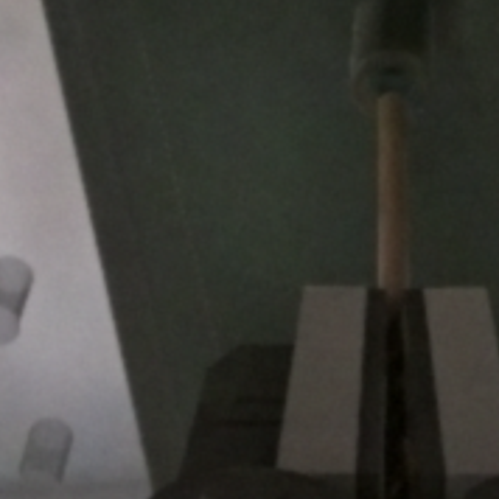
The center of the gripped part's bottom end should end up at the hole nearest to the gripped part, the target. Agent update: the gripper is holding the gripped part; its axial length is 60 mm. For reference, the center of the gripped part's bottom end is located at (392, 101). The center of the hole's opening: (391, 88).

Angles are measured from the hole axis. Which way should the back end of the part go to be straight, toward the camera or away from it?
Toward the camera, by 6°.
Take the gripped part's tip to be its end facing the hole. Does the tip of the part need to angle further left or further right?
Further right
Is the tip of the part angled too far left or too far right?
Too far left
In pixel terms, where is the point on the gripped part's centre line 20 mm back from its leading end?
(393, 242)
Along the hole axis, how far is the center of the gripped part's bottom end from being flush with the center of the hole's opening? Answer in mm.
3 mm
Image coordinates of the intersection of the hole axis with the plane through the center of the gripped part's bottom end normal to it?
(391, 102)
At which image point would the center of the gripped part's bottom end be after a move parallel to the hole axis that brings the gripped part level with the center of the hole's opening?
(392, 87)
